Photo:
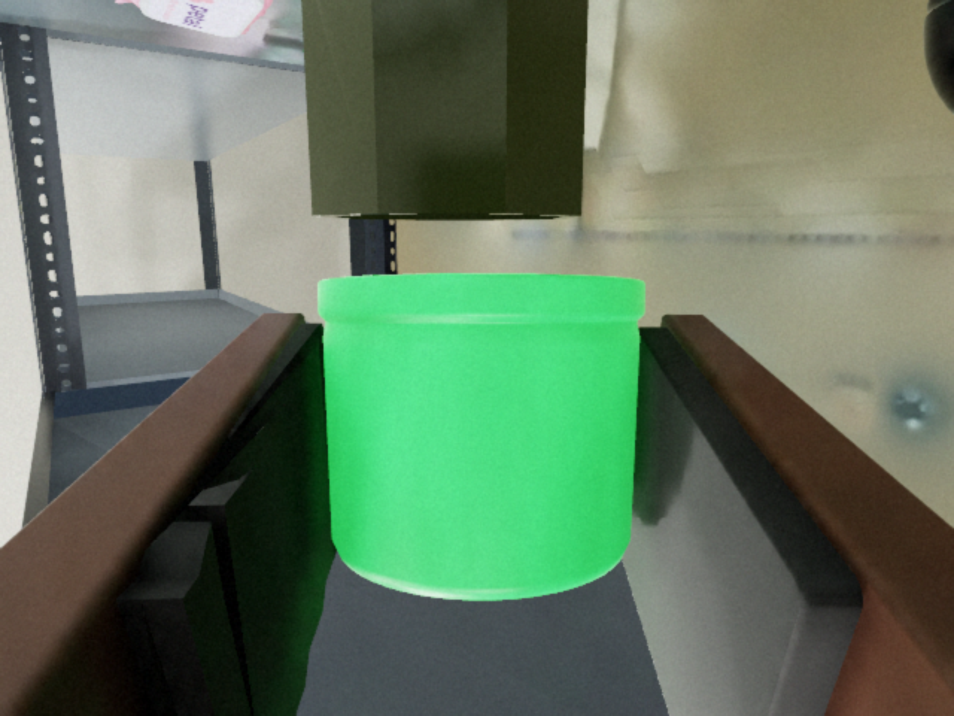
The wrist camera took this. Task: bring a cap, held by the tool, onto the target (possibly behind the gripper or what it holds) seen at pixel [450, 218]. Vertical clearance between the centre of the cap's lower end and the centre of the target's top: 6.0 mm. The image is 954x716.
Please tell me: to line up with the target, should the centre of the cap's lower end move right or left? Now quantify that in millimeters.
Left, 2.9 mm

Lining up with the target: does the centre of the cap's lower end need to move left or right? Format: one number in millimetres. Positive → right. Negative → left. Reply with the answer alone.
-2.9

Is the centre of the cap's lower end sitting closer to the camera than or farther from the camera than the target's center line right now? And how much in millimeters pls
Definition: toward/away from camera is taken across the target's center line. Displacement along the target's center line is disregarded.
Hard to tell from this view: probably between 5.0 mm closer and 14.0 mm farther. I'd look again from closer, or from another side.

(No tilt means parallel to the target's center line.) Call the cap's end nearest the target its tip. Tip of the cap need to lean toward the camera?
Yes

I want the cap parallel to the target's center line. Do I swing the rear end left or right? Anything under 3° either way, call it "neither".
neither

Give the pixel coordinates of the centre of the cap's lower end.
[481, 282]

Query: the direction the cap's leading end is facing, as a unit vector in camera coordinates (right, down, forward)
[0.00, -1.00, -0.08]

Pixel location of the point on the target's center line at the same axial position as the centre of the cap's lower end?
[451, 282]

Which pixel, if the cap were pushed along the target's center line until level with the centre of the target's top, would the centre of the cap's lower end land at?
[481, 218]
